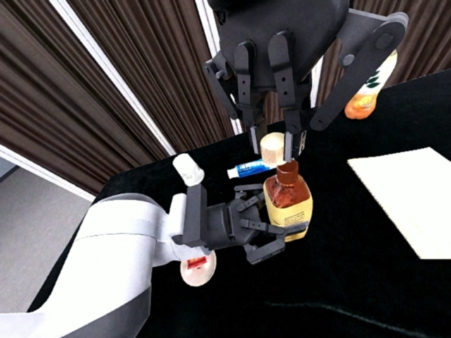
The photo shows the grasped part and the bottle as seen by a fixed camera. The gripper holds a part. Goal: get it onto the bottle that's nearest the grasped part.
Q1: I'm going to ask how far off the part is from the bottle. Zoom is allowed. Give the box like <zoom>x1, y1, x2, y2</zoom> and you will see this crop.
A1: <zoom>220, 110, 320, 210</zoom>
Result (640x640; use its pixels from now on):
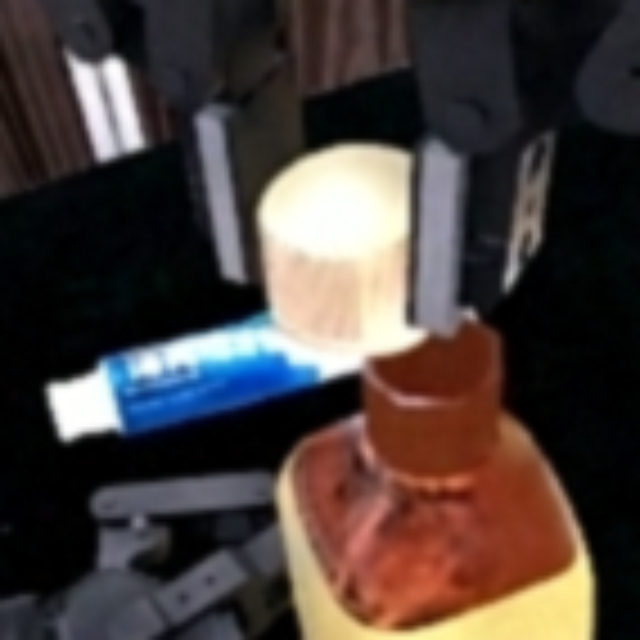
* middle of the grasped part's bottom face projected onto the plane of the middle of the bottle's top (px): (357, 315)
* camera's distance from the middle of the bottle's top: 17.9 cm
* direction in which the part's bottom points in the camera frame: [0.30, 0.65, 0.70]
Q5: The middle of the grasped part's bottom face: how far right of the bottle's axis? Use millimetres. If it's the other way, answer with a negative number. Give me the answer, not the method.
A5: -13
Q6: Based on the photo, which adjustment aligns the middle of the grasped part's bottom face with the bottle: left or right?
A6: right
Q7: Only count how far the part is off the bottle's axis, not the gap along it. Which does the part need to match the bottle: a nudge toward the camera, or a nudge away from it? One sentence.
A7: It needs a nudge toward the camera.
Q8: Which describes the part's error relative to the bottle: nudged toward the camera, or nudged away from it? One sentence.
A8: It's nudged away from the camera.
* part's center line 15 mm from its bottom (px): (351, 241)
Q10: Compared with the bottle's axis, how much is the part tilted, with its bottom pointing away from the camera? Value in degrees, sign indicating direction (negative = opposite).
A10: -1
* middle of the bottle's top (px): (430, 355)
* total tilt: 1°
